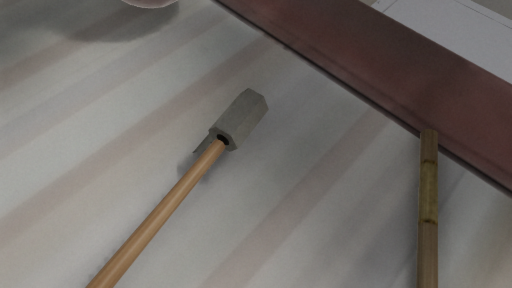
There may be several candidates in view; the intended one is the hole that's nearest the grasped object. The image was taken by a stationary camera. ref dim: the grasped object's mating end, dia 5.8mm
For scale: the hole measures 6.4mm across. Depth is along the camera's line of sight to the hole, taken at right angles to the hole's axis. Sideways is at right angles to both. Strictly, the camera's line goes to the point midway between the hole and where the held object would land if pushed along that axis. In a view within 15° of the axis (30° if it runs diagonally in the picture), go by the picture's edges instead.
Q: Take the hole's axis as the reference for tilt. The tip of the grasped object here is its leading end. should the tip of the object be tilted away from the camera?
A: no

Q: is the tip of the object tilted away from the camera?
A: yes

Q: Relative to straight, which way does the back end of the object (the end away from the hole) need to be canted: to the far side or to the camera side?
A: Far side

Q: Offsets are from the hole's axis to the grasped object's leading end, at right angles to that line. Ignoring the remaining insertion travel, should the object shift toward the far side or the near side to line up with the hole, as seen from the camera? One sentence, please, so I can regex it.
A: It should shift toward the near side.

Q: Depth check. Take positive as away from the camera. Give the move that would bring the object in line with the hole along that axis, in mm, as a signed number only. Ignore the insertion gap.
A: -1.5
